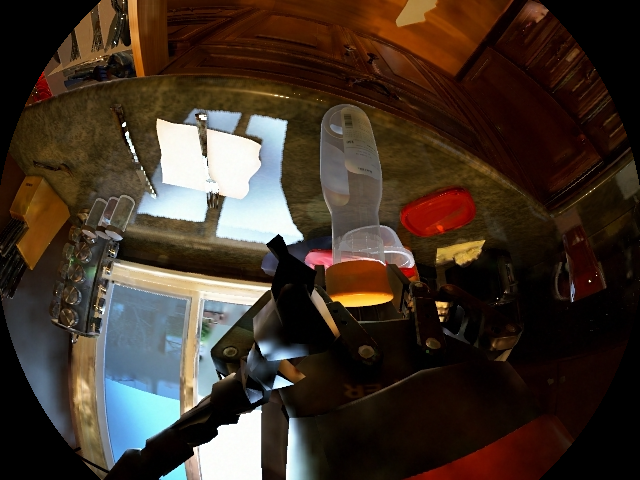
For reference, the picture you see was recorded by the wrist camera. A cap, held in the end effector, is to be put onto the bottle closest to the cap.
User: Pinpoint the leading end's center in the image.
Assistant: (355, 270)
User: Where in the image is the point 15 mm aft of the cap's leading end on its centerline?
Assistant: (356, 290)
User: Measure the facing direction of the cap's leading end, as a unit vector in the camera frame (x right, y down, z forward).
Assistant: [0.00, -0.90, 0.43]
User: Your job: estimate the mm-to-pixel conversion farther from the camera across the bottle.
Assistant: 0.4
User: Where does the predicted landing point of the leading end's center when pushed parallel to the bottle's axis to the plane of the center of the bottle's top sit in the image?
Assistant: (355, 266)
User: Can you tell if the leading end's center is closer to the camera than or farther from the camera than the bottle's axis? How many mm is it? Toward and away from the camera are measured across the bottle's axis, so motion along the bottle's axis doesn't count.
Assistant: Hard to tell from this view: somewhere between 11.0 mm closer and 0.0 mm. I'd look again from closer, or from another side.
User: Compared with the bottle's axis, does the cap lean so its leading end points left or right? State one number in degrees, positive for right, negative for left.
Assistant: -1
